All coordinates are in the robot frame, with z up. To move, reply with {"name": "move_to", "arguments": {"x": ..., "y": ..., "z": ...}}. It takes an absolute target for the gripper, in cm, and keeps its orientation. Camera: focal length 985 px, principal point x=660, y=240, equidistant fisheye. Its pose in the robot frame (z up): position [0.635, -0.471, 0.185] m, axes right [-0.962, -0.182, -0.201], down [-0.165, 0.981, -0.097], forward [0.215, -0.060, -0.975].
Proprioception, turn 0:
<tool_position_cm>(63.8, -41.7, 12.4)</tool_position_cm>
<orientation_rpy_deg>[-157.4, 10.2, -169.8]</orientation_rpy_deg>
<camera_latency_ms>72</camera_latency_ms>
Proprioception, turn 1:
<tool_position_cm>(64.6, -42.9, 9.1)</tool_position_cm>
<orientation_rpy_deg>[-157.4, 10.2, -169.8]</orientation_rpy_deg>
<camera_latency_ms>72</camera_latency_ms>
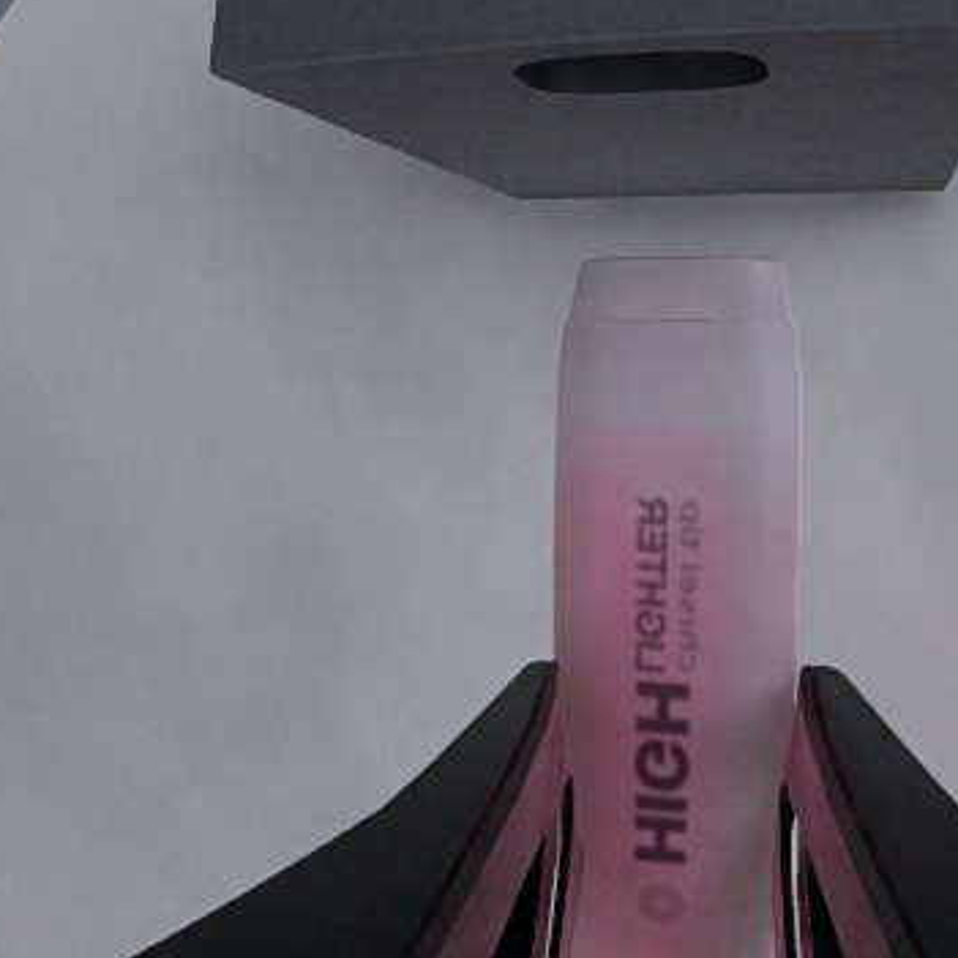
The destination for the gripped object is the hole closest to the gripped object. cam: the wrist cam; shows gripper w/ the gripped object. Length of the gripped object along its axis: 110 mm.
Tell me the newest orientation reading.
[-157.4, 10.2, -169.8]
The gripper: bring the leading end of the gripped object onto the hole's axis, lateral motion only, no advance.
{"name": "move_to", "arguments": {"x": 65.0, "y": -42.8, "z": 9.0}}
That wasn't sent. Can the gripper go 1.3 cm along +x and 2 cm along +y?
{"name": "move_to", "arguments": {"x": 65.9, "y": -40.9, "z": 9.1}}
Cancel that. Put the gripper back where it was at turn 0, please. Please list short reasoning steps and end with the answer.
Now at (64.6, -42.9, 9.1)
Move by (-0.8, 1.2, 3.3)
x: 64.6 - 0.8 = 63.8
y: -42.9 + 1.2 = -41.7
z: 9.1 + 3.3 = 12.4
Final answer: {"name": "move_to", "arguments": {"x": 63.8, "y": -41.7, "z": 12.4}}
